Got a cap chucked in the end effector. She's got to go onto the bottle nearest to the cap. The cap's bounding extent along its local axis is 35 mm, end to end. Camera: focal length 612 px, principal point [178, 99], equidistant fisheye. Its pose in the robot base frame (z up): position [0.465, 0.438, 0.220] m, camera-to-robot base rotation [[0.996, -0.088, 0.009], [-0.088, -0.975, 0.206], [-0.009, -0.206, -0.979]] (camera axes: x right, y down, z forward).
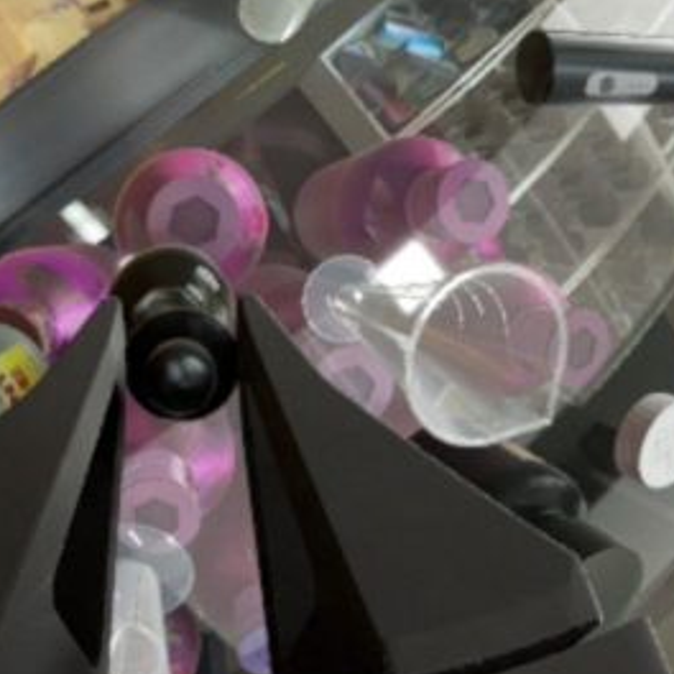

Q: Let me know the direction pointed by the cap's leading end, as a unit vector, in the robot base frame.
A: [0.00, -0.11, -0.99]

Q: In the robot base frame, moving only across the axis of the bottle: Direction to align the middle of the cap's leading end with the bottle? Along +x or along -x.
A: -x

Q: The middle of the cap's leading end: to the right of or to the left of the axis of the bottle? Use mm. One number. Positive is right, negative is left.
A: 3.6

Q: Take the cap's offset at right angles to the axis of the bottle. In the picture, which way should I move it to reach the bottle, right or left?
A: left

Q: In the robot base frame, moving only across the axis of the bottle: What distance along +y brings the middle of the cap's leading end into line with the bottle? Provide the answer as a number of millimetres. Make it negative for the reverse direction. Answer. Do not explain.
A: 4.4

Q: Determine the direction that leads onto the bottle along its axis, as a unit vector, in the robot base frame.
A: [0.00, 0.00, -1.00]

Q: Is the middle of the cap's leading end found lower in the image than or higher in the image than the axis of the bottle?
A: Lower

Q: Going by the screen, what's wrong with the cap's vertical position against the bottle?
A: It's low

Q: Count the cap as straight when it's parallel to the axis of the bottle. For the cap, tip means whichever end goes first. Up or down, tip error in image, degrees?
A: Down 6°

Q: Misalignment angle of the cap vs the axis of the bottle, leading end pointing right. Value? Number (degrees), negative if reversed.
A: 1
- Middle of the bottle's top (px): [166, 325]
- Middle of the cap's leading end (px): [181, 359]
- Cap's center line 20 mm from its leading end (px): [180, 371]
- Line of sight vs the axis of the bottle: 9 degrees
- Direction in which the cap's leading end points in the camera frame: [0.02, 0.31, 0.95]

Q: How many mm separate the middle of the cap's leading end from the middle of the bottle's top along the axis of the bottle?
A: Hard to tell when looking along the axis: roughly 9 to 24 mm. A side view would help.
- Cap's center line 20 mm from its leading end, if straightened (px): [181, 384]
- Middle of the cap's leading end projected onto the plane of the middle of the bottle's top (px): [182, 342]
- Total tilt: 6 degrees
